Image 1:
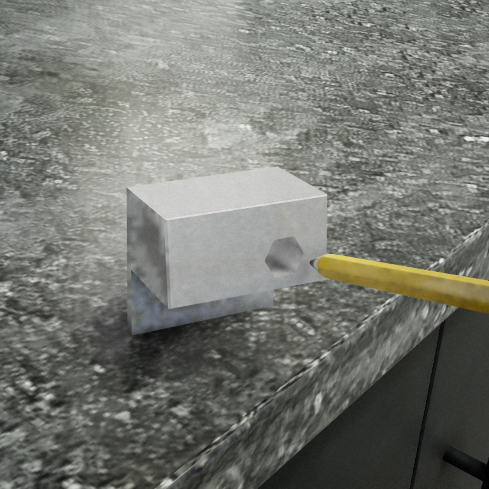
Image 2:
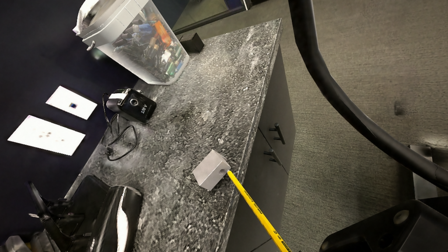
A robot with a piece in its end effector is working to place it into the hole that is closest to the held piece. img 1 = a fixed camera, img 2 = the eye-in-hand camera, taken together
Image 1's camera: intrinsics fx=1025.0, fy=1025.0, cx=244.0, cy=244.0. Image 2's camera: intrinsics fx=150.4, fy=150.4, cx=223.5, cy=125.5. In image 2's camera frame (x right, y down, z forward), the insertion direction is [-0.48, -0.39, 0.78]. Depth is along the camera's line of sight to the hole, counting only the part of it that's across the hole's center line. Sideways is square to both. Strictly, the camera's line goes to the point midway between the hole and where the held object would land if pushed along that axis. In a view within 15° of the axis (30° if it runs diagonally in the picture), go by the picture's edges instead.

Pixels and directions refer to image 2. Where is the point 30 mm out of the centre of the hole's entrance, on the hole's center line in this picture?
(231, 184)
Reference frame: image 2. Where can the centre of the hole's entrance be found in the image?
(222, 172)
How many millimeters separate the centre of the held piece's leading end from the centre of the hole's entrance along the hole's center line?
2.1 mm
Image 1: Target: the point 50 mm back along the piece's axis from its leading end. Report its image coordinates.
(396, 279)
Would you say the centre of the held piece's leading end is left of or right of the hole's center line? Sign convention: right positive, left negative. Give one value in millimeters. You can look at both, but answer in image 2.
8.8
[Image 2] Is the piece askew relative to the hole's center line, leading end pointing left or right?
Right
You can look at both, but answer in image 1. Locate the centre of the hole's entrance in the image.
(284, 257)
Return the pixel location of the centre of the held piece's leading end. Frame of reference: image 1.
(311, 262)
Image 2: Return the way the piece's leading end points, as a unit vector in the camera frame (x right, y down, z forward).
[-0.34, -0.24, 0.91]
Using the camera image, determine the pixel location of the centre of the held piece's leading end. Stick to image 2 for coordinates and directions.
(227, 169)
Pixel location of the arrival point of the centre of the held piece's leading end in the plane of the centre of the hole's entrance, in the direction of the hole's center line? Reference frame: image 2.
(226, 168)
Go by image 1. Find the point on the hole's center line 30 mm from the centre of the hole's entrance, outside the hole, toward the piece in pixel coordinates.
(330, 290)
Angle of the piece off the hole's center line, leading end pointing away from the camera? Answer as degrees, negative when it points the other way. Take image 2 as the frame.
14
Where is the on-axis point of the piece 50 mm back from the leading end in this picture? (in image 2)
(240, 187)
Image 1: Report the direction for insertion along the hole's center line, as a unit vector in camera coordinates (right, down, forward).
[-0.40, -0.31, 0.86]
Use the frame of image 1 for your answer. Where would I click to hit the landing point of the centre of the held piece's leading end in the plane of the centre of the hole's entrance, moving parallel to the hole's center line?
(308, 260)
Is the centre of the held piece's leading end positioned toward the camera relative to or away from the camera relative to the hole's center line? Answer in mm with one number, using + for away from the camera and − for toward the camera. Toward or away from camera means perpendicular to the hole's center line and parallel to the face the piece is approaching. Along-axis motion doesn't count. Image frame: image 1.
8.1
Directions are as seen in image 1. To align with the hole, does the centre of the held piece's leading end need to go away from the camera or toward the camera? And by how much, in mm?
Toward, 8.1 mm
